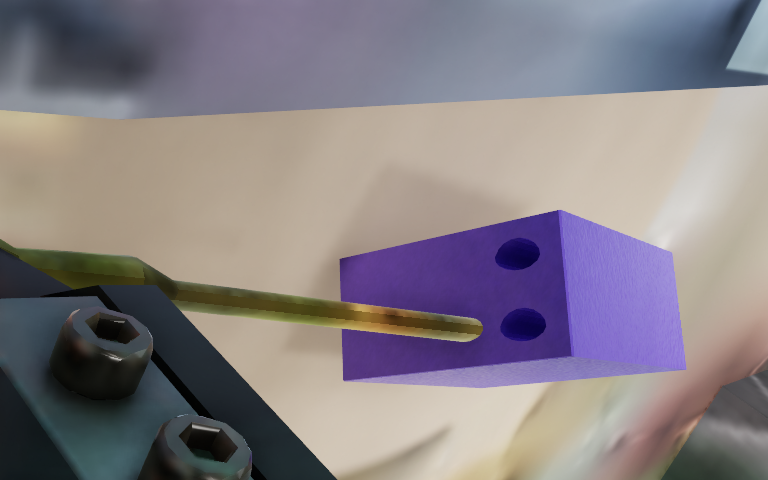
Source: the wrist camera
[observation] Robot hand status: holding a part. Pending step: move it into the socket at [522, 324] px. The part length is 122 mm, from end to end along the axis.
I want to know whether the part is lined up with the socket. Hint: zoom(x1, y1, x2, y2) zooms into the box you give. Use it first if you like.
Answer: zoom(270, 150, 600, 480)
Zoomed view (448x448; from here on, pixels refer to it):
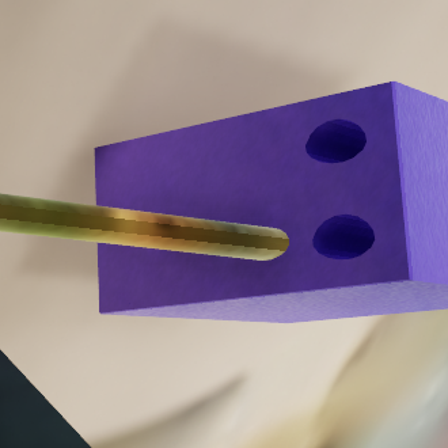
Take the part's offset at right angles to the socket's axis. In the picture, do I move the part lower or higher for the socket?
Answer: Move it higher in the picture.
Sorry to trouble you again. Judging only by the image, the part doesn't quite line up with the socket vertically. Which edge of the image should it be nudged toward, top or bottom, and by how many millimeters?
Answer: Top, 2.0 mm
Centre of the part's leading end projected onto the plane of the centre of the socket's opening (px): [368, 258]
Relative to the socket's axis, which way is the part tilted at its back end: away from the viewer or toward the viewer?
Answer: Away
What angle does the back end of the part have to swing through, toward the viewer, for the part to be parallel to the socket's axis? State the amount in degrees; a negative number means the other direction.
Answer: +12
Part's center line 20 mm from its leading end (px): [118, 225]
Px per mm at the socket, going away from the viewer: 7.2
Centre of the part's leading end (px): [269, 244]
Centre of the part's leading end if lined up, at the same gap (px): [242, 220]
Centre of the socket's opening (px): [342, 237]
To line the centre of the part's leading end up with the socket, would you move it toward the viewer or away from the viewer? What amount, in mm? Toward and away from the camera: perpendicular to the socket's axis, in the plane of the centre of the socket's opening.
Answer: 3.9 mm away
